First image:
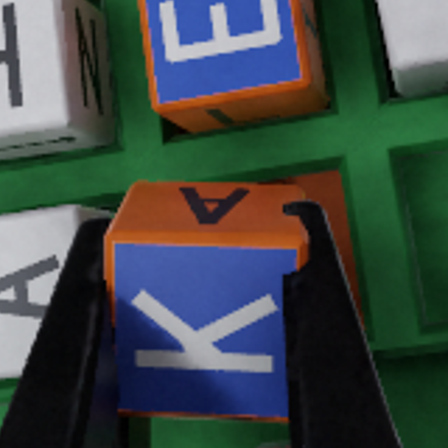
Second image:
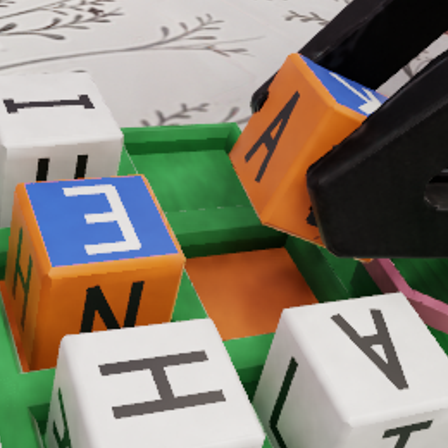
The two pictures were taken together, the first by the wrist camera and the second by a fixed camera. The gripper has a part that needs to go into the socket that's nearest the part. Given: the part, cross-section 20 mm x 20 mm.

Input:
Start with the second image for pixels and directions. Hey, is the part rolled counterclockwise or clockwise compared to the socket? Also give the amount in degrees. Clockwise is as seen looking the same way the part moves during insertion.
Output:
clockwise, 12°
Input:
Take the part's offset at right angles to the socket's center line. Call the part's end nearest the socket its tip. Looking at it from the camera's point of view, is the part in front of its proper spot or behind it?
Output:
front
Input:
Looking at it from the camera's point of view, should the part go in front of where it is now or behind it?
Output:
behind
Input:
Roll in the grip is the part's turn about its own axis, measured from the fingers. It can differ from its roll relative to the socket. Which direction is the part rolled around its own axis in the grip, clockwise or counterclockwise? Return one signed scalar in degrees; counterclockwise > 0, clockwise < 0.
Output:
-6
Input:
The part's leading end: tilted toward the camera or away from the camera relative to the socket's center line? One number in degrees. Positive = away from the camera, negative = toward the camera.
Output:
-17
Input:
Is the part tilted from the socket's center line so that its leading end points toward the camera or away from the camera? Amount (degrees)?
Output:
toward, 17°
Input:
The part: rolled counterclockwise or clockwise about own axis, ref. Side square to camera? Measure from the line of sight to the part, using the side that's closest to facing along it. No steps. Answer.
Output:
counterclockwise
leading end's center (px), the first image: x=215, y=263
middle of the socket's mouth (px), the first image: x=268, y=259
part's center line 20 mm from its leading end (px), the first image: x=204, y=331
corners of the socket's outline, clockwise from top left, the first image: x=171, y=185, x=343, y=157, x=372, y=338, x=194, y=361
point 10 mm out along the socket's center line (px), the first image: x=255, y=258
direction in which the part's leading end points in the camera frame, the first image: [0.08, -0.22, 0.97]
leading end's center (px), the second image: x=295, y=211
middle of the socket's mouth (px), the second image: x=260, y=275
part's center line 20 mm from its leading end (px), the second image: x=365, y=100
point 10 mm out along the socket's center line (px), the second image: x=274, y=228
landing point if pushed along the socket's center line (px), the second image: x=270, y=291
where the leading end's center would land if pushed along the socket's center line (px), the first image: x=241, y=264
